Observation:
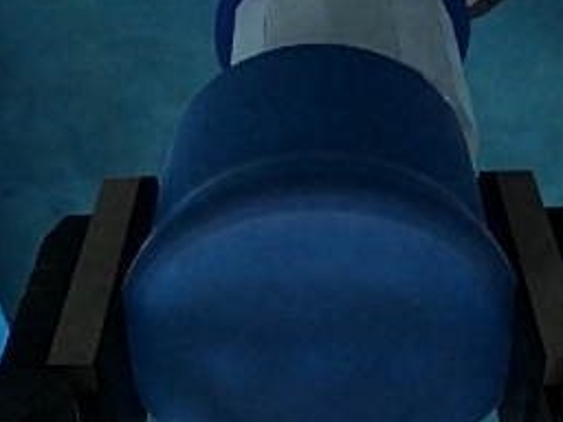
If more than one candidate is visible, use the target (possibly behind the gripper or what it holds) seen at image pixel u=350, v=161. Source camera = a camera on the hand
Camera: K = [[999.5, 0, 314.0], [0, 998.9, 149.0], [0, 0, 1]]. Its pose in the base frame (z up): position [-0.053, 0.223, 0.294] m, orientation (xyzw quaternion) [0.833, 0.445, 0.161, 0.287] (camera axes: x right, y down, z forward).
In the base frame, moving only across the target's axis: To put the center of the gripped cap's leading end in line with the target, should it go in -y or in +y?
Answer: +y

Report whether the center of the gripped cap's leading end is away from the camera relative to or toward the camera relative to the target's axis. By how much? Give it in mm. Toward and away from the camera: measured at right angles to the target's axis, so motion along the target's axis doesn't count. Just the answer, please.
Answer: toward, 0.3 mm

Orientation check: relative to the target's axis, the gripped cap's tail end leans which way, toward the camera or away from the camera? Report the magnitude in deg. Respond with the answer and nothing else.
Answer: toward, 4°

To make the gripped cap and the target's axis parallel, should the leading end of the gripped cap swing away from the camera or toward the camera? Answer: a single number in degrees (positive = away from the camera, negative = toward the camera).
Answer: -4

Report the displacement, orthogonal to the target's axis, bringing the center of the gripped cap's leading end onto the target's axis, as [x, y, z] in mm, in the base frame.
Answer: [2.8, 4.0, 0.0]

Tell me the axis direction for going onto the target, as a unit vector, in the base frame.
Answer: [0.00, 0.00, -1.00]

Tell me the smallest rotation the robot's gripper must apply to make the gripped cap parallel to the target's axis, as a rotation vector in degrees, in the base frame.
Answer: [2, 4, 0]

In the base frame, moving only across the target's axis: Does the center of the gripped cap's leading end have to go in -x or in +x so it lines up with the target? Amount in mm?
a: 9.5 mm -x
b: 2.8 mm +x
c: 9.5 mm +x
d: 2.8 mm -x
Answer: b

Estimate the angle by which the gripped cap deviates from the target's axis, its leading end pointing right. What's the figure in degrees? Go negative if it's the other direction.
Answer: 0
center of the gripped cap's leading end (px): (318, 176)
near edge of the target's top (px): (346, 52)
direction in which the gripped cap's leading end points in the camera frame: [0.00, -0.56, 0.83]
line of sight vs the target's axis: 39°
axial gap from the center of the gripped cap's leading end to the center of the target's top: 3.6 mm
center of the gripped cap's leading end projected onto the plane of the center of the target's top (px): (318, 161)
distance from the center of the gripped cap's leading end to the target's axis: 4.9 mm
